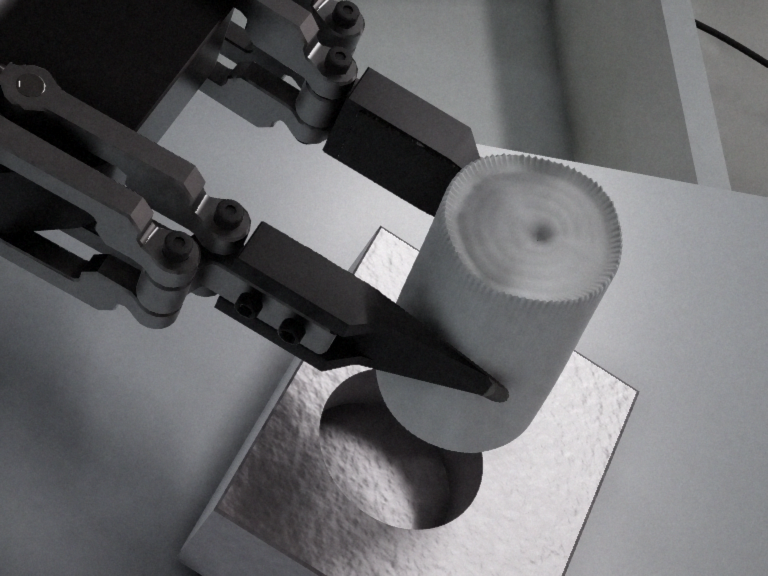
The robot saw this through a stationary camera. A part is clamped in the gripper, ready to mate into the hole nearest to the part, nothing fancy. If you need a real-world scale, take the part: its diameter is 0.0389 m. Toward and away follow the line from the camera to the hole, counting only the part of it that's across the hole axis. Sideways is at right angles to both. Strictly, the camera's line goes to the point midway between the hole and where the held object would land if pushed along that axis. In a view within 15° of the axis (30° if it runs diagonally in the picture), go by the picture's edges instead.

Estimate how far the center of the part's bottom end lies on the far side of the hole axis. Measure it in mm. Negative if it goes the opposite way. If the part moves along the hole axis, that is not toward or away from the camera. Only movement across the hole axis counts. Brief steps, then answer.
Lower end at (456, 381), hole at (402, 446)
Gap along the axis ≈ 18.7 mm
Pushed straight in, it lands at (423, 416)
Its miss has a component of 36.8 px farther from the camera
Scale that way ≈ 3.53 px/mm
Offset = 36.8 / 3.53 = 10.4 mm
Answer: 10.4
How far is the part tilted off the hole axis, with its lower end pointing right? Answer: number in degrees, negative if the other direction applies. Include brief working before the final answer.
Lower end at (456, 381)
50 mm back along its center line: (516, 260)
If it were straight, that would be at (556, 274)
The difference has a component of 38.9 px left
At about 4.94 px/mm, that's 38.9 / 4.94 = 7.9 mm
Its upper end leans asin(7.9 / 50) = 9° that way, so its lower end points right
Answer: 9
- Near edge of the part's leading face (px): (407, 435)
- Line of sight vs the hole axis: 34°
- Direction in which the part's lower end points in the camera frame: [-0.21, 0.54, 0.82]
